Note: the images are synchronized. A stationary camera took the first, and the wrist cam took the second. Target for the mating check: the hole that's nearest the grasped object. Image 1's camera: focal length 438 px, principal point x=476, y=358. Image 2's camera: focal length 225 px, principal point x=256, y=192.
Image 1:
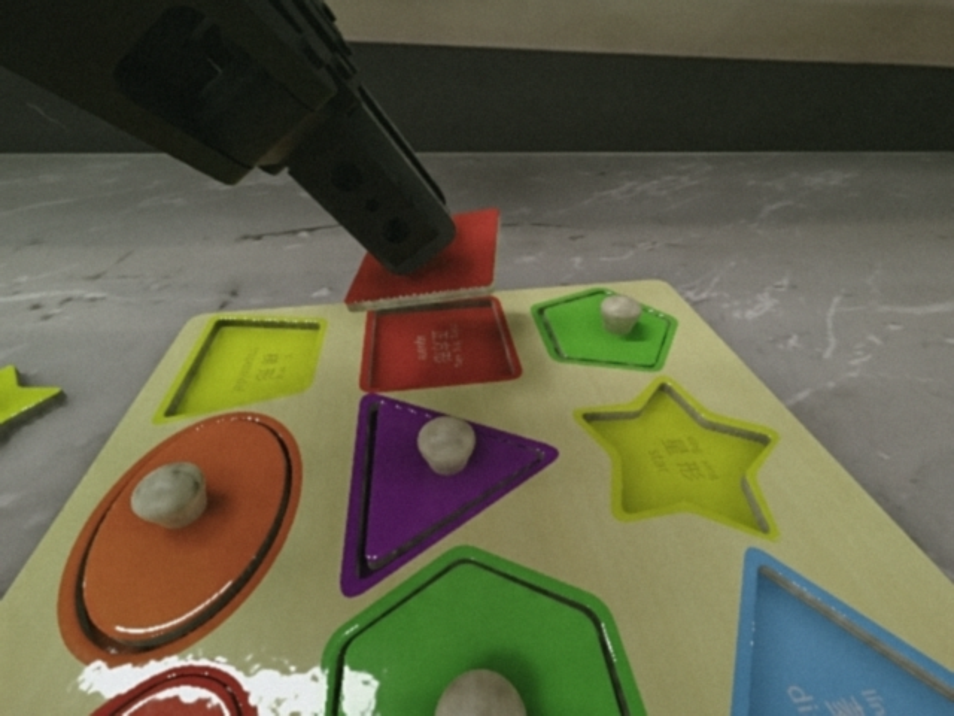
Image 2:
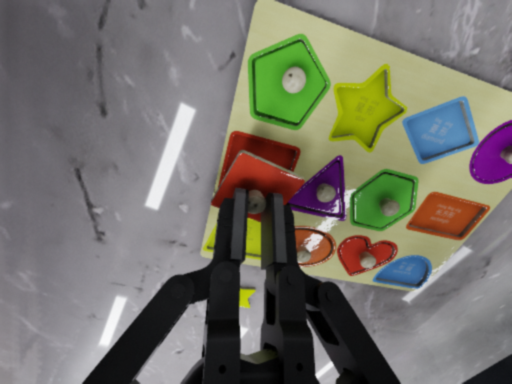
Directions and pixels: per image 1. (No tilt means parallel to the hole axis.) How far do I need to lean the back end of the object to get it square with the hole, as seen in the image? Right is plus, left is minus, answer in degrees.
12°
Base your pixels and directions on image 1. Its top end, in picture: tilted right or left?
left
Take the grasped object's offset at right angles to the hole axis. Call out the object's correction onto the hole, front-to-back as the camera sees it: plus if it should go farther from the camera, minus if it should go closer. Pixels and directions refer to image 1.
-2 mm
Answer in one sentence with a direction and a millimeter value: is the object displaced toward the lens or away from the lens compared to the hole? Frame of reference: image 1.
It is displaced 2 mm away from the lens.
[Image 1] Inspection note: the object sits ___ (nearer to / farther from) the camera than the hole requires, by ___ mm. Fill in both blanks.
Farther from, 2 mm
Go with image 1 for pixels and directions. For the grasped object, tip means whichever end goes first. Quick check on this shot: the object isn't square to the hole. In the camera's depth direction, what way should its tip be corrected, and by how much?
Toward the camera, 4°
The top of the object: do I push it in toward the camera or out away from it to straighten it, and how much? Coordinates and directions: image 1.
Out away from the camera, 4 degrees
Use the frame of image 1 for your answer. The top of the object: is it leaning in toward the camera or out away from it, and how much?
In toward the camera, 4 degrees
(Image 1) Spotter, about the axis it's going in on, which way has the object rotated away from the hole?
Clockwise
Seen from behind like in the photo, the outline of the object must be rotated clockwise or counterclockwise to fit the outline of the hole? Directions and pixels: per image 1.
counterclockwise
